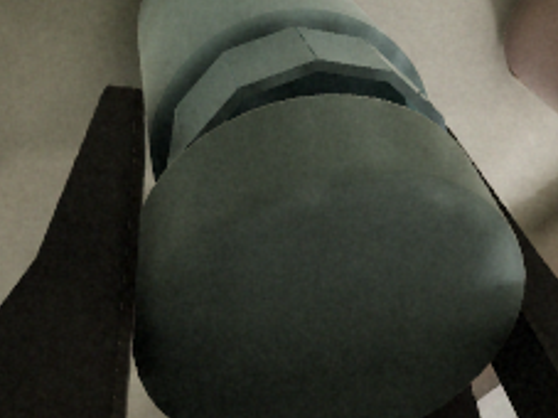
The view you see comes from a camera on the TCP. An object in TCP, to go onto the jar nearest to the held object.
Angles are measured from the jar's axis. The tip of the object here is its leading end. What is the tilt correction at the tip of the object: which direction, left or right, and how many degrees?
Left, 5°

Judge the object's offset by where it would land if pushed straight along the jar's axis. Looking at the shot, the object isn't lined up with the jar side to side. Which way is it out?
Left

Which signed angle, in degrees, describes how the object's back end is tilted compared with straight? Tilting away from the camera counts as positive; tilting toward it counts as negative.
+7°

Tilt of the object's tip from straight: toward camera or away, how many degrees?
Toward, 7°

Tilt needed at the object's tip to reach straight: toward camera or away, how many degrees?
Away, 7°

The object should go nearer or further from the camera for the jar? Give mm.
Nearer, 2 mm.
